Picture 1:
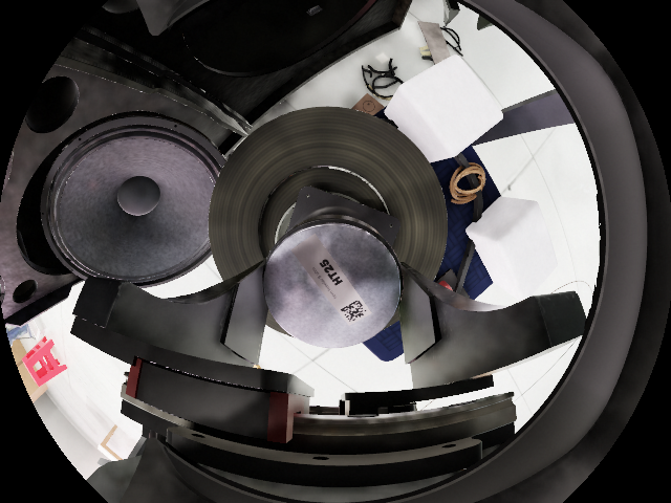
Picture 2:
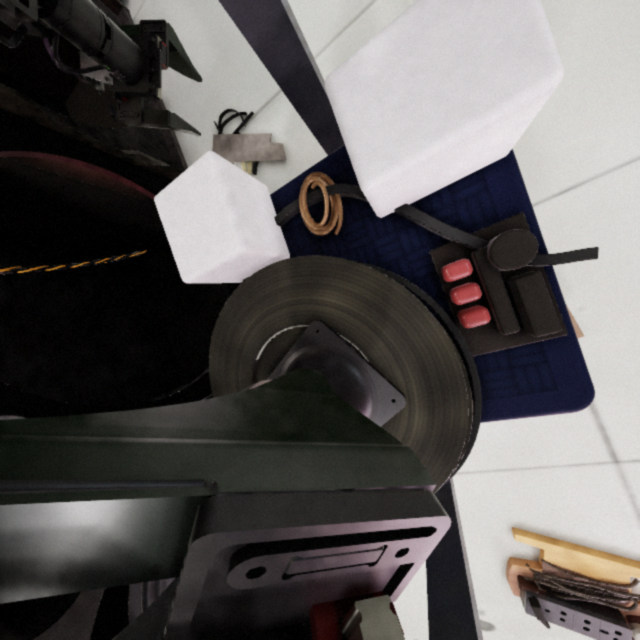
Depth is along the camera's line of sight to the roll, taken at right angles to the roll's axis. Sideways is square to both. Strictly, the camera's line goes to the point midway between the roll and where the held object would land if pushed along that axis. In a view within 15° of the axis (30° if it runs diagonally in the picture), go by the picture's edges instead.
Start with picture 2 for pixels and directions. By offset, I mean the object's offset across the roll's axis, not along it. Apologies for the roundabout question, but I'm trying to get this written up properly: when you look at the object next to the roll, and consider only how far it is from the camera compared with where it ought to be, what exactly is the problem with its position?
It's too close to the camera
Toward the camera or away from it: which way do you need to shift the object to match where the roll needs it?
Away
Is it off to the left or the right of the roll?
right
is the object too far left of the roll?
no
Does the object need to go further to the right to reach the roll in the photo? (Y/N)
N
